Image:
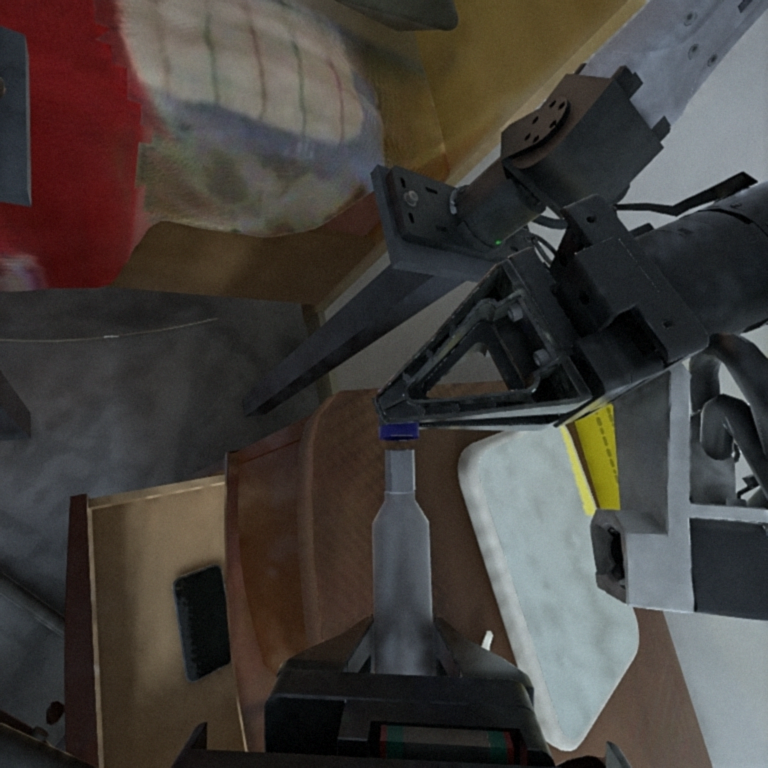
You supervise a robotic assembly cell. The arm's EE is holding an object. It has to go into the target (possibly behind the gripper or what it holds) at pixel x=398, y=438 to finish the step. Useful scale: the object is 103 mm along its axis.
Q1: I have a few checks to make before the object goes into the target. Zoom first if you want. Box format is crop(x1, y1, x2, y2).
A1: crop(340, 430, 500, 590)
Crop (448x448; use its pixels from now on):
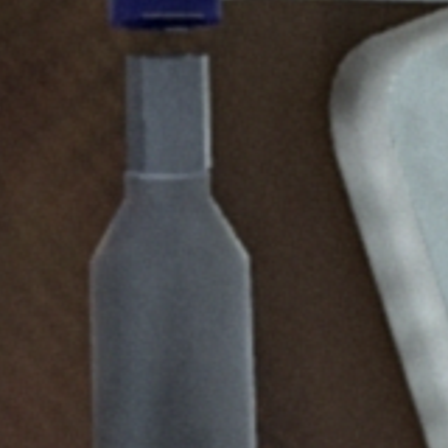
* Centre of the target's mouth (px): (165, 22)
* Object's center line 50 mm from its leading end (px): (175, 370)
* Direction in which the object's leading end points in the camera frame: [-0.02, -0.99, 0.12]
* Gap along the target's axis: 4.1 mm
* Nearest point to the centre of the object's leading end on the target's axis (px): (165, 48)
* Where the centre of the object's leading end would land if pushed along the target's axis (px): (166, 30)
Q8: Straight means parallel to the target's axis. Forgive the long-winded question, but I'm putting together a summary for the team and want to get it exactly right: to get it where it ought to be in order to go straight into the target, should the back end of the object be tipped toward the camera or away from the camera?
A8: Toward
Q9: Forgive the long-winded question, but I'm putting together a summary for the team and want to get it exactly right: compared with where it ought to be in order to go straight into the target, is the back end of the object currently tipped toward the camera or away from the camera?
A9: Away
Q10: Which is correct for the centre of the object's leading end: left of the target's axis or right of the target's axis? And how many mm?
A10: Right, 0.1 mm
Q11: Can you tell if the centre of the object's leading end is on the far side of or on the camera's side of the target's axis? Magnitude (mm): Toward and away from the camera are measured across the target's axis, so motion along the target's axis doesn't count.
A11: Can't tell exactly from this view: somewhere between 4.0 mm to the far side and 17.0 mm to the far side. I'd look again from closer, or from another side.
